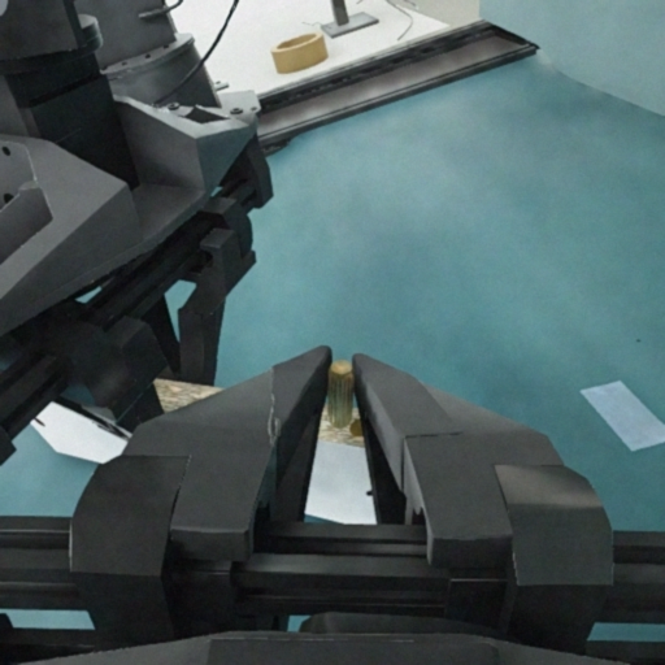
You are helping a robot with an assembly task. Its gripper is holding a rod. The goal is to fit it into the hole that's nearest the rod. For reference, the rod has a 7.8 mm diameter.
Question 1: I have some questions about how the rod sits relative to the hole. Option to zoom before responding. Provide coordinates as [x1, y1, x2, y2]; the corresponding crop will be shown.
[260, 350, 390, 480]
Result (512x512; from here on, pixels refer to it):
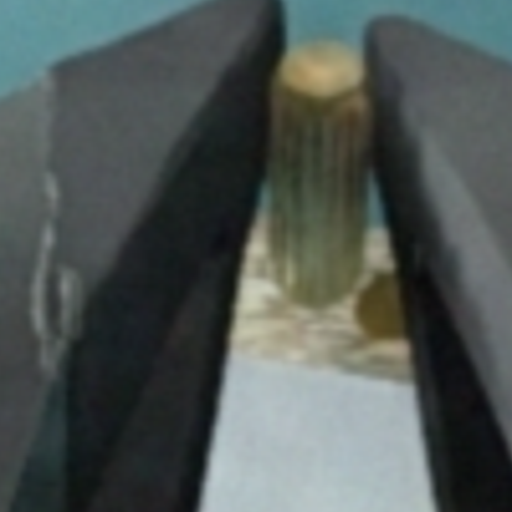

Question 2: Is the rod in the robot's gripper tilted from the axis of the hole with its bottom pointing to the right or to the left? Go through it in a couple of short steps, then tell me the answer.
Bottom at (315, 284)
20 mm back along its center line: (321, 111)
If it were straight, that would be at (248, 112)
The difference has a component of 68.5 px to the right
At about 13.31 px/mm, that's 68.5 / 13.31 = 5.1 mm
Its tail end leans asin(5.1 / 20) = 15° that way, so its bottom points to the left
So: left

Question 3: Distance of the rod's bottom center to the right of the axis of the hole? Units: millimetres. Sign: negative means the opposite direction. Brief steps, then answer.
Bottom at (315, 284), hole at (400, 304)
Gap along the axis ≈ 6.3 mm
Pushed straight in, it lands at (333, 333)
Its miss has a component of 72.6 px to the left
Scale that way ≈ 12.07 px/mm
Offset = 72.6 / 12.07 = 6.0 mm
So: -6.0

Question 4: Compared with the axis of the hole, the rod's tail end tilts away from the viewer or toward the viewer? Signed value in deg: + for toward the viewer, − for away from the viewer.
6

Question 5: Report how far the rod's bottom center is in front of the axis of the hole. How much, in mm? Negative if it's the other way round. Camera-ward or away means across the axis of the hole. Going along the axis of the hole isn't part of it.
0.5

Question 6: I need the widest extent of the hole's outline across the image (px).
98

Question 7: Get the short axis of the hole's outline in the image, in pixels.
72

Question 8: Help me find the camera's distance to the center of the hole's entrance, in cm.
18.2 cm

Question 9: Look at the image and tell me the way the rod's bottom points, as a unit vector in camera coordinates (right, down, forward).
[-0.02, 0.76, 0.65]
